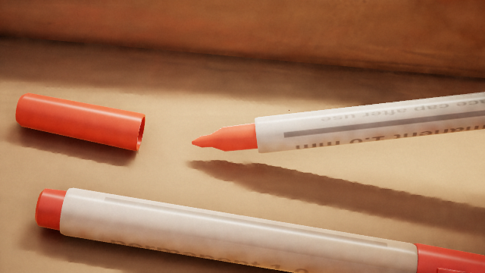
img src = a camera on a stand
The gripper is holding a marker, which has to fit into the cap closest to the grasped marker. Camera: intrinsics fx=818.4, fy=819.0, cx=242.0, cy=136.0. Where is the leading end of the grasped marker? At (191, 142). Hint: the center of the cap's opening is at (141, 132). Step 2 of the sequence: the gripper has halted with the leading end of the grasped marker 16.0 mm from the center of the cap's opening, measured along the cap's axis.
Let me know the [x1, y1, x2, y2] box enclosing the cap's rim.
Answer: [137, 116, 144, 148]
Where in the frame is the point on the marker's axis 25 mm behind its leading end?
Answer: (272, 134)
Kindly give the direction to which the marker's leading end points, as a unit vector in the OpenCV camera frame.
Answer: [-0.99, 0.11, 0.05]
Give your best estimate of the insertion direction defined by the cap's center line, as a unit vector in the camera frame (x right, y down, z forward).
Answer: [-0.98, -0.20, 0.01]
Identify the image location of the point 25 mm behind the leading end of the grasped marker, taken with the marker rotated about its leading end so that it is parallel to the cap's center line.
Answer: (271, 158)
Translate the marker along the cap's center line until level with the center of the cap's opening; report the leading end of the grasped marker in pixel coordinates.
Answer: (141, 132)
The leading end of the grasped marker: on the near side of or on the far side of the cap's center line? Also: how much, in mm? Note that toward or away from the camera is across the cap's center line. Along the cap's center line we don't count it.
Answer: Unclear from this view: probably between 4.0 mm to the near side and 6.0 mm to the far side. I'd look again from closer, or from another side.
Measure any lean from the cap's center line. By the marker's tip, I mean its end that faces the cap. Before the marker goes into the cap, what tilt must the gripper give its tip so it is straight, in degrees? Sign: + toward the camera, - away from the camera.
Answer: +2°
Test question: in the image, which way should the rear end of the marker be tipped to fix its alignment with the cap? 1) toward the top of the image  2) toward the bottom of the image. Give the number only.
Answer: 2
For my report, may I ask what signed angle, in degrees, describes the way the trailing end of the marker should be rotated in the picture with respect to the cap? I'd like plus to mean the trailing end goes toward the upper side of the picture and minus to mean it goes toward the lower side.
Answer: -17°
